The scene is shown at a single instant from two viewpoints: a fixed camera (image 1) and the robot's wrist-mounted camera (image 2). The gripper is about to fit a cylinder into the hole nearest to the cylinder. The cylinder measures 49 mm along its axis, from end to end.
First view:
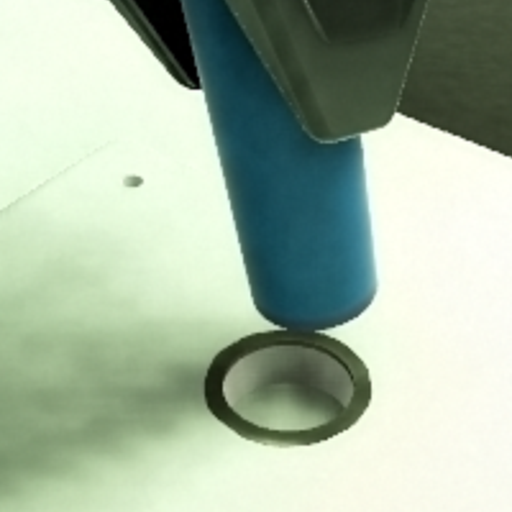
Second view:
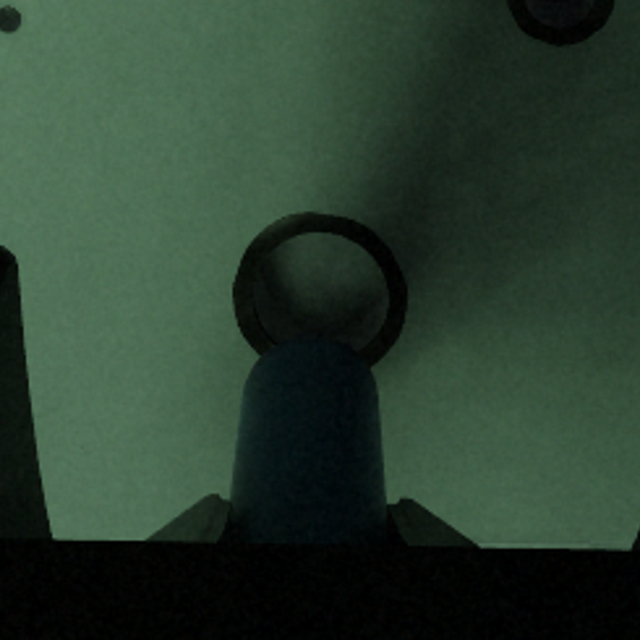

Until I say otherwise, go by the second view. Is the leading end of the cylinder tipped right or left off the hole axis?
left
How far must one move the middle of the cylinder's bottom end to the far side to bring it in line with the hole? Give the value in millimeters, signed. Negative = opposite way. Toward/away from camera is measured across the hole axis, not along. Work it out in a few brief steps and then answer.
The second view: leading end at (310, 403), hole at (320, 298)
The first view: leading end at (315, 289), hole at (288, 383)
Let g be the gap along the axis, d the offset away from the second view's camera, and s the offset to the right in the second view
s ≈ 0.8 mm
In the second view it looks 10.9 mm out along the axis: 0.51 g + 0.86 d = 10.9
In the first view it looks 11.9 mm out along the axis: 0.72 g + 0.48 d + 0.51 s = 11.9
Solving: g = 12.4 mm, d = 5.3 mm
=> -5.3
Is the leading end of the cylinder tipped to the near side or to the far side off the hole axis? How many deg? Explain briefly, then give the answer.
If it were straight, the cylinder would be seen about 34° from end-on
It's seen about 26° from end-on
Its back end leans 34 - 26 = 8° to the near side, so its leading end points to the far side
=> far side, 8 degrees
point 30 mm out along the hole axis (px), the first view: (289, 191)
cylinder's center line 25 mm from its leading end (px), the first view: (285, 119)
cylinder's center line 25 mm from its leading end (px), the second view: (307, 529)
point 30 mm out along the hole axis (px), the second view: (293, 459)
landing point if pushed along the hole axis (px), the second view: (320, 340)
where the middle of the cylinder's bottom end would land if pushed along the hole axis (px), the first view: (313, 362)
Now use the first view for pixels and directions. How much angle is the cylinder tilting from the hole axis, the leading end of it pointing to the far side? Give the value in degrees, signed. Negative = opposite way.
3
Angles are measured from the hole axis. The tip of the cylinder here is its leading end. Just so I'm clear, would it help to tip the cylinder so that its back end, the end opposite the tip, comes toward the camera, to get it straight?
No
